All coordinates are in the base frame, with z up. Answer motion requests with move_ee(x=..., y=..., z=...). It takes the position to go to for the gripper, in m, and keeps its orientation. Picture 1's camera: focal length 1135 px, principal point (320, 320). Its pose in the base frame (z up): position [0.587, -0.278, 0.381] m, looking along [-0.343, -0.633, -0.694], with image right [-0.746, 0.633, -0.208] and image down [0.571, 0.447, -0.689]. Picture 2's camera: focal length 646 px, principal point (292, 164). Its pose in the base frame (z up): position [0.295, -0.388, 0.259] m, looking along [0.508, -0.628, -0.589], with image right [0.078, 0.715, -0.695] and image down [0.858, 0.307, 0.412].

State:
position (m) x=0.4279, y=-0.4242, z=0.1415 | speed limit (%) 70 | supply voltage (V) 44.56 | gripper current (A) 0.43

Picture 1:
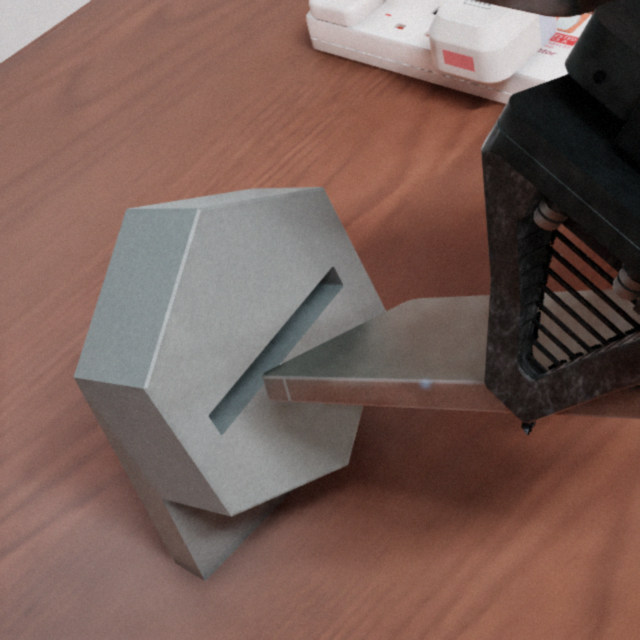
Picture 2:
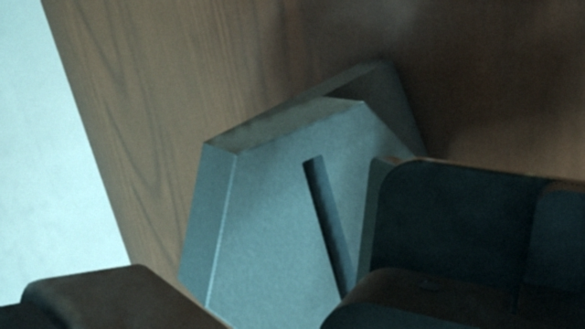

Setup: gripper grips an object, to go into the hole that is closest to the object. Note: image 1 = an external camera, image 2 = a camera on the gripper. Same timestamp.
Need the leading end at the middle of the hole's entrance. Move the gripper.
move_ee(x=0.4390, y=-0.4472, z=0.1350)
